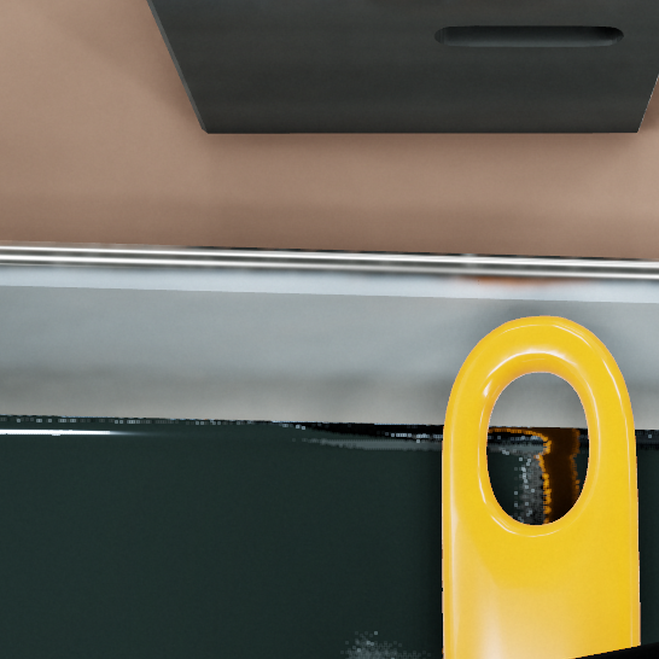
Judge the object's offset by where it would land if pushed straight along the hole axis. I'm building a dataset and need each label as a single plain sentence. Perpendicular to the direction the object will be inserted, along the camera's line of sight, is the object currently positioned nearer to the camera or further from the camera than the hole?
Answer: It is positioned nearer to the camera.
